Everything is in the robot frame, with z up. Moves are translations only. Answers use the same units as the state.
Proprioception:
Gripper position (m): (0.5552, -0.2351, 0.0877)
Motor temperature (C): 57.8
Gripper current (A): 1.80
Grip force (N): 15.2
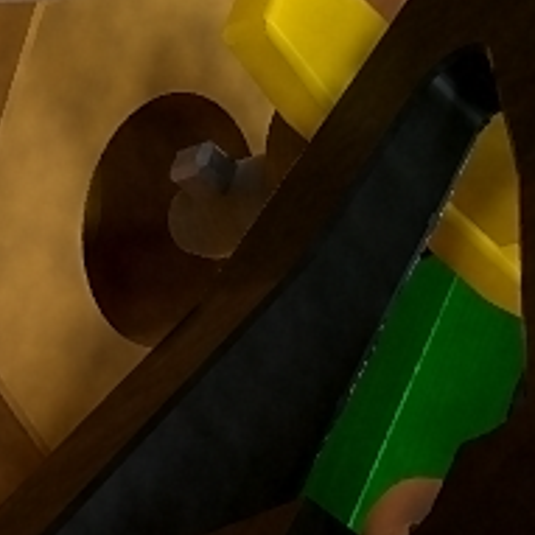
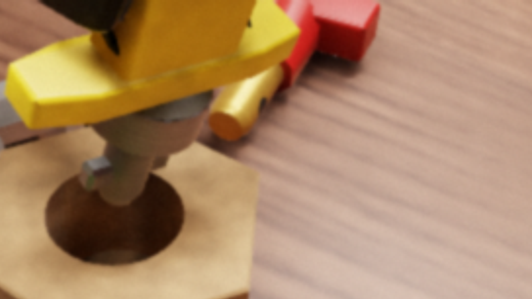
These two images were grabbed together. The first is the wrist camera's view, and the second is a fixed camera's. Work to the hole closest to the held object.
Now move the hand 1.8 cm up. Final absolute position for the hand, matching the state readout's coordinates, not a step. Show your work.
Now at (0.5552, -0.2351, 0.0877)
Move by (0.0000, 0.0000, 0.0180)
x: 0.5552 + 0.0000 = 0.5552
y: -0.2351 + 0.0000 = -0.2351
z: 0.0877 + 0.0180 = 0.1057
So: (0.5552, -0.2351, 0.1057)

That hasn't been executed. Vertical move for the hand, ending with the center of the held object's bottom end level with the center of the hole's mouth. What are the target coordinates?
(0.5552, -0.2351, 0.0845)
